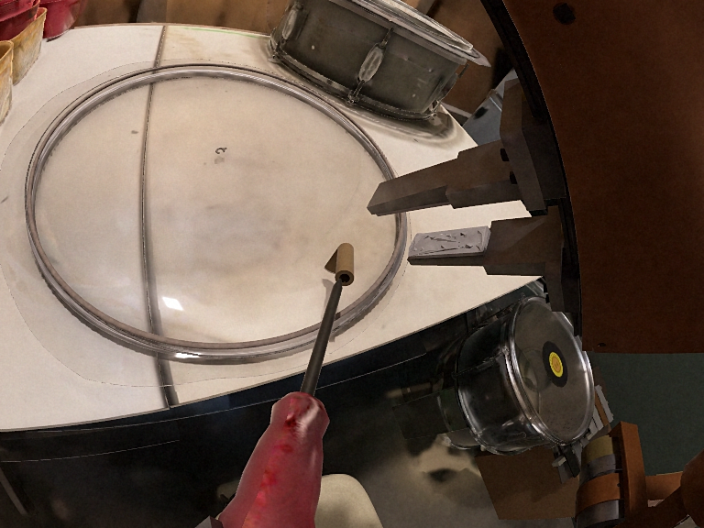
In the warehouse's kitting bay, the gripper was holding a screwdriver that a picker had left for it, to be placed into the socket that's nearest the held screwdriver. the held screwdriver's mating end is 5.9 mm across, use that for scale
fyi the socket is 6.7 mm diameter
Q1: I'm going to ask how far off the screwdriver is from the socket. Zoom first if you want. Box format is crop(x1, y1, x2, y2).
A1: crop(290, 240, 390, 340)
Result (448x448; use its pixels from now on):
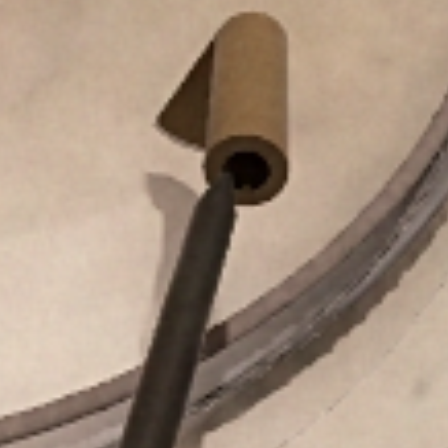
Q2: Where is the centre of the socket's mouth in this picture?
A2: (246, 171)
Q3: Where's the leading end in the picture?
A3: (225, 176)
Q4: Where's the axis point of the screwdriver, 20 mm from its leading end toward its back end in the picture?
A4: (201, 259)
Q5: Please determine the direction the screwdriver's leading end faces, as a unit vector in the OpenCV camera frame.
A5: [0.12, -0.49, 0.87]
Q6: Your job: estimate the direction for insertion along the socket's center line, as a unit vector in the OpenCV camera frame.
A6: [0.00, -0.48, 0.87]
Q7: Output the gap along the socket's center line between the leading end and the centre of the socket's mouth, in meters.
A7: 0.0026
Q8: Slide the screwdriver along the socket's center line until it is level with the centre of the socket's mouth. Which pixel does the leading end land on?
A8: (226, 166)
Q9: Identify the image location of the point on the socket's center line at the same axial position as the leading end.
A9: (245, 181)
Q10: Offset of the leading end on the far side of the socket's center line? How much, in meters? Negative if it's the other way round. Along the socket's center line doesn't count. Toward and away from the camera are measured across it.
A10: -0.0006
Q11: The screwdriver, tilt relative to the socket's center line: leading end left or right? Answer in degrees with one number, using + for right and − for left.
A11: 7
